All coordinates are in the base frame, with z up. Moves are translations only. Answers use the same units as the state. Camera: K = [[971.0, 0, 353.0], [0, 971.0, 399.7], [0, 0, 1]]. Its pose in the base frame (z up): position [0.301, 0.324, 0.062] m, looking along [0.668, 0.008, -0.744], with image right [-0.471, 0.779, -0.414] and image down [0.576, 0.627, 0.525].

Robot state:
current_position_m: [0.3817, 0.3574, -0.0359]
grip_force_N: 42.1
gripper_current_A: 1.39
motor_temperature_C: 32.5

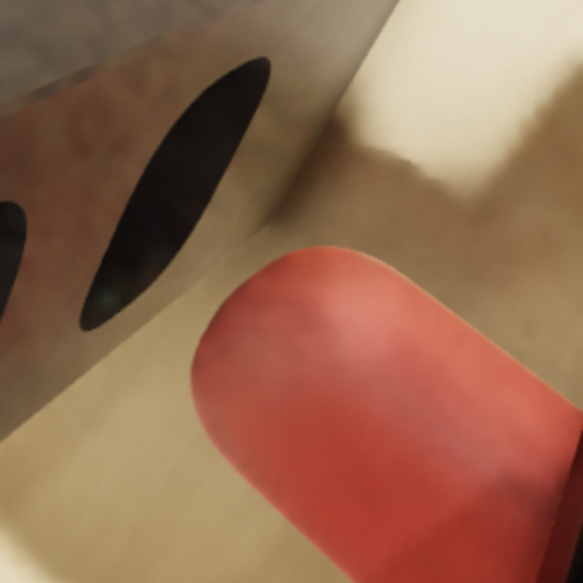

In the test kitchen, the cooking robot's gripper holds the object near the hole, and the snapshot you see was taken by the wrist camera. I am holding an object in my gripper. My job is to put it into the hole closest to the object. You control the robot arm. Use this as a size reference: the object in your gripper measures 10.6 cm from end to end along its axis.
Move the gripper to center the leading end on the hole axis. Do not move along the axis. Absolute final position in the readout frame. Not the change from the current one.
[0.3723, 0.3574, -0.0328]
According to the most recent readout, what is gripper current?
1.39 A
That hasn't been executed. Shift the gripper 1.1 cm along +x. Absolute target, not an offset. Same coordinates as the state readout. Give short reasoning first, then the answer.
Now at [0.3817, 0.3574, -0.0359]
Move by [0.0110, 0.0000, 0.0000]
x: 0.3817 + 0.0110 = 0.3927
y: 0.3574 + 0.0000 = 0.3574
z: -0.0359 + 0.0000 = -0.0359
Final answer: [0.3927, 0.3574, -0.0359]
